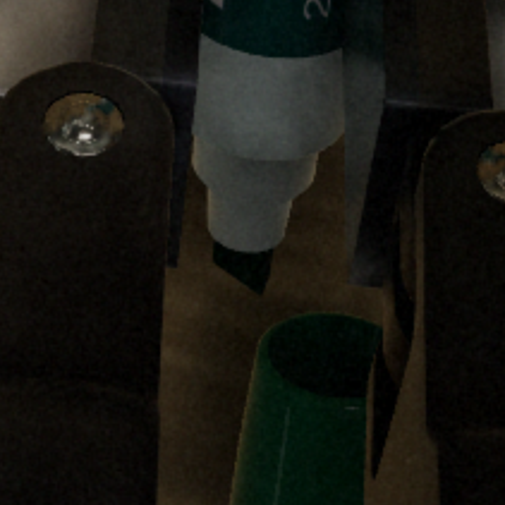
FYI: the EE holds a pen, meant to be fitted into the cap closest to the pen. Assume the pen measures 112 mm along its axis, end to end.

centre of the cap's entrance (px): (337, 355)
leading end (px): (250, 281)
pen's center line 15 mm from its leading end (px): (266, 148)
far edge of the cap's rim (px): (339, 316)
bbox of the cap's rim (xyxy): [267, 315, 407, 398]
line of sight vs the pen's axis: 50°
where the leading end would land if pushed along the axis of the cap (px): (242, 374)
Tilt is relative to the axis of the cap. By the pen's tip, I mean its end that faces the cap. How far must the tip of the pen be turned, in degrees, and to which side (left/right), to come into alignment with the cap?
2 degrees, right
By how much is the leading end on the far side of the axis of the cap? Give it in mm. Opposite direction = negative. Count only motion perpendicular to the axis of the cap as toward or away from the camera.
-4.9
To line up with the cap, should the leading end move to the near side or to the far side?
far side
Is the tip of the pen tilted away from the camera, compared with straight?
Yes
